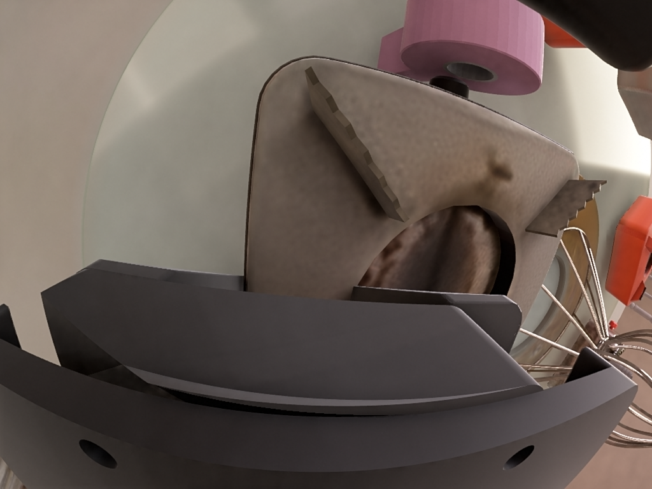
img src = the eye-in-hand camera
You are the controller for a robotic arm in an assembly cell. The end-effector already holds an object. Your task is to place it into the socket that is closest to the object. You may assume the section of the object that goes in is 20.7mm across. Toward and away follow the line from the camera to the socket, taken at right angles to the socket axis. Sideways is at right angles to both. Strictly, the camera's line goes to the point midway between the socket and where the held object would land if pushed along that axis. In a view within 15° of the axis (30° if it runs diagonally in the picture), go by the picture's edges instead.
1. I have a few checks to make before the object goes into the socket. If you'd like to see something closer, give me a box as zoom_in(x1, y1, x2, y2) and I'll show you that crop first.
zoom_in(360, 40, 530, 210)
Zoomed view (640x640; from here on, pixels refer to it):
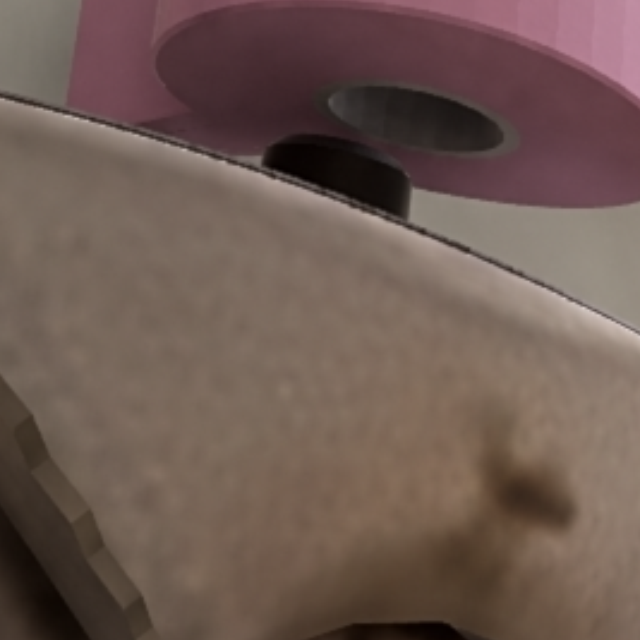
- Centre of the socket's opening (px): [416, 120]
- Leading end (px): [340, 152]
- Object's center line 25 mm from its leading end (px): [308, 331]
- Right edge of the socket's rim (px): [504, 141]
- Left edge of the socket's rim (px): [327, 102]
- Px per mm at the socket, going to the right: 8.0
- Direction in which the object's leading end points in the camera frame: [0.15, -0.91, -0.39]
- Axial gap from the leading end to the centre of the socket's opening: 4 mm
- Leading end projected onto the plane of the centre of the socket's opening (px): [344, 124]
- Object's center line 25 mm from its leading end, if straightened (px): [312, 331]
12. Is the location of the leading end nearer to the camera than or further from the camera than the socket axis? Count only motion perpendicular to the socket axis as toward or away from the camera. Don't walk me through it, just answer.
Further
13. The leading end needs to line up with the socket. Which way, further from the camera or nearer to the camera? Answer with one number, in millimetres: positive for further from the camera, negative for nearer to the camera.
-8
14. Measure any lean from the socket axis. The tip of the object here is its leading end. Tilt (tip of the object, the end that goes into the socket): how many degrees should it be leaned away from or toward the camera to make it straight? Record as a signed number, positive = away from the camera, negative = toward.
3°
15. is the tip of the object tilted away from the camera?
no
